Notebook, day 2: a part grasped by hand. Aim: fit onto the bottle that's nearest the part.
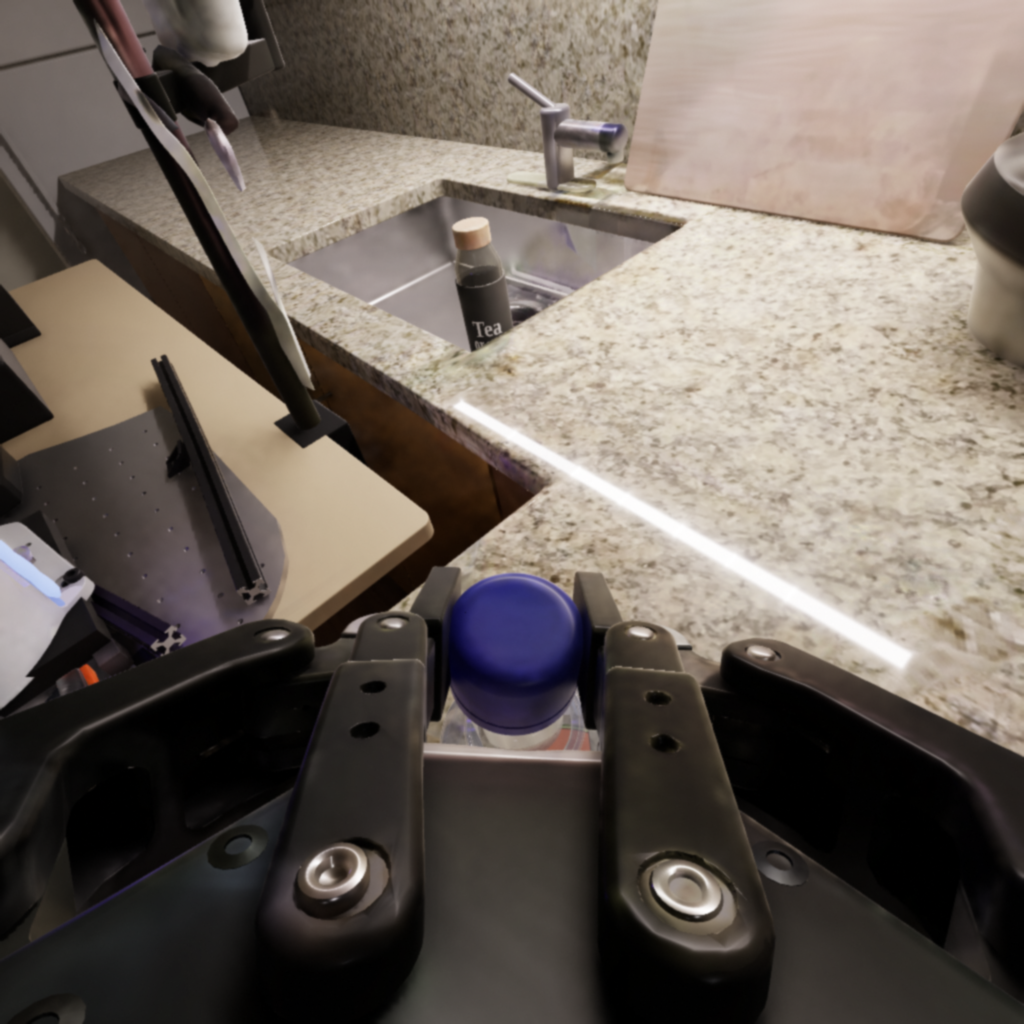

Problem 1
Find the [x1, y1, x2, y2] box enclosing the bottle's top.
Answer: [464, 644, 564, 740]

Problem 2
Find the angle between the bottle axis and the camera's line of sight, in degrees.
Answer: 27°

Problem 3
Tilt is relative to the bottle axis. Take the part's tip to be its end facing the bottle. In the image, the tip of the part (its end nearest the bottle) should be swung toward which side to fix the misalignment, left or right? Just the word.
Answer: right

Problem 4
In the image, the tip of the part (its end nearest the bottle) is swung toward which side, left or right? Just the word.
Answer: left

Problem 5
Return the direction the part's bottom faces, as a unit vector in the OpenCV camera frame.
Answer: [-0.02, 0.68, 0.73]

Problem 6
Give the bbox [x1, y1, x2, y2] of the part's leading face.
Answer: [449, 617, 577, 736]

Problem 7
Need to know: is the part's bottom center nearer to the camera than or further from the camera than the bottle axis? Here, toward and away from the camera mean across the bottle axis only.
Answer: further

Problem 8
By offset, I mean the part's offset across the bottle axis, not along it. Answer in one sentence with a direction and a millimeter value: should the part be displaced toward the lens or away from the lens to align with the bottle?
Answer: It should be displaced 1.9 mm toward the lens.

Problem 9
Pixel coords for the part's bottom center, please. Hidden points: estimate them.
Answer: (513, 671)

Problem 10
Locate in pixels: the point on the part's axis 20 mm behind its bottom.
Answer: (515, 628)

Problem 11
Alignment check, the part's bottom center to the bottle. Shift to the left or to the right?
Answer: left

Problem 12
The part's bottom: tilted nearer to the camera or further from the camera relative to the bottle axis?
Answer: further

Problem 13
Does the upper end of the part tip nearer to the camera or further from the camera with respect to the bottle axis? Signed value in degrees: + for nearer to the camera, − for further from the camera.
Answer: 3

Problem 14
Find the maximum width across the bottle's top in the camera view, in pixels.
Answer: 104 px

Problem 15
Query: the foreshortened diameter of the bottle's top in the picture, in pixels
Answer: 94 px

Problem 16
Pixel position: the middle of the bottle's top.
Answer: (514, 689)

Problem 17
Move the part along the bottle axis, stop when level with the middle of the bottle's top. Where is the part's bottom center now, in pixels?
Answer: (516, 681)
